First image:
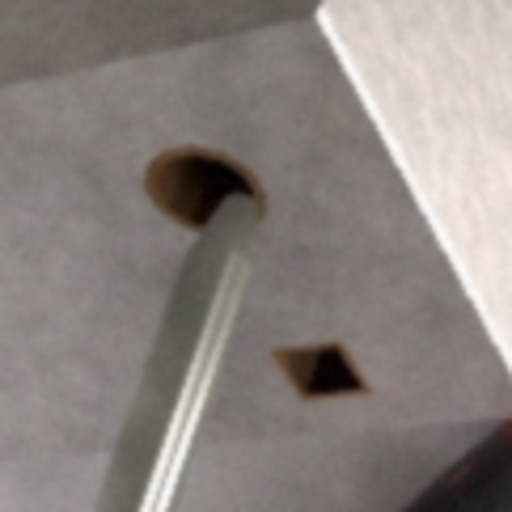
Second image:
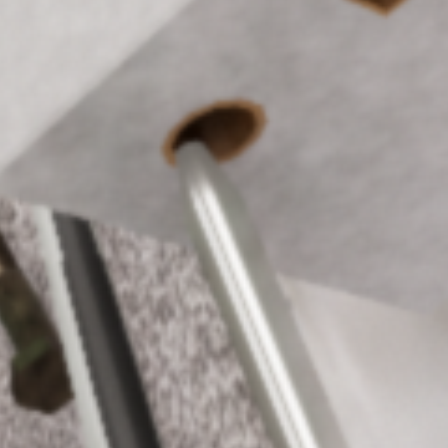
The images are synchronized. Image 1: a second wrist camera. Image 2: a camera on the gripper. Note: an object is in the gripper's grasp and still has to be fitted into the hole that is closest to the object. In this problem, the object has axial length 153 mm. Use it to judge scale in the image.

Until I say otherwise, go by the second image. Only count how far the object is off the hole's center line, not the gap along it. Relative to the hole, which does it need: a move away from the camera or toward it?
away
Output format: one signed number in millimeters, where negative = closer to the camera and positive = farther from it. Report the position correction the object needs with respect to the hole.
3
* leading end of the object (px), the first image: [241, 205]
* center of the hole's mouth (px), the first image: [205, 192]
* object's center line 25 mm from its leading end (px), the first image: [136, 503]
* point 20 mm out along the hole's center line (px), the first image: [117, 416]
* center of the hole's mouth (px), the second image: [214, 135]
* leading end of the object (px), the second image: [189, 150]
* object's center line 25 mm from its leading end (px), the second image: [305, 433]
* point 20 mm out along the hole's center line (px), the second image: [305, 350]
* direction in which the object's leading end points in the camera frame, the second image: [-0.36, -0.66, 0.66]
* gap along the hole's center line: 2 mm
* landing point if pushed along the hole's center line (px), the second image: [179, 126]
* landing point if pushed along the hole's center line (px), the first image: [250, 179]
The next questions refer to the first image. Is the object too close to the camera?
Yes.
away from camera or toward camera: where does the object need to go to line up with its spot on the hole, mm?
away from camera, 3 mm
